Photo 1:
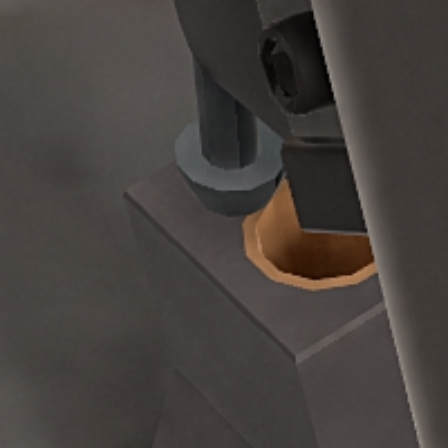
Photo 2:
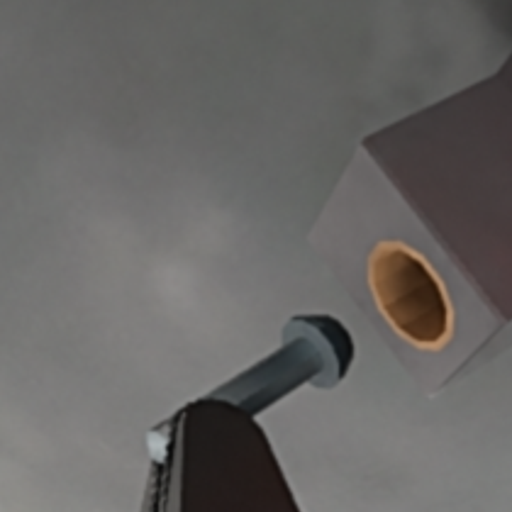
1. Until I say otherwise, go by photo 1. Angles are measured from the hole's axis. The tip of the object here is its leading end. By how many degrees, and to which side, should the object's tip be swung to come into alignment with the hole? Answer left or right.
7 degrees, right
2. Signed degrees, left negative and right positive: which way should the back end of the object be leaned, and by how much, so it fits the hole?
-7°
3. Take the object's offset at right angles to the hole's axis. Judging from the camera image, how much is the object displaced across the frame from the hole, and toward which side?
5 mm toward the left
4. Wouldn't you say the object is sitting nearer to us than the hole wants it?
Yes
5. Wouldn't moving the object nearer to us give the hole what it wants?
No
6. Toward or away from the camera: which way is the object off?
Toward the camera
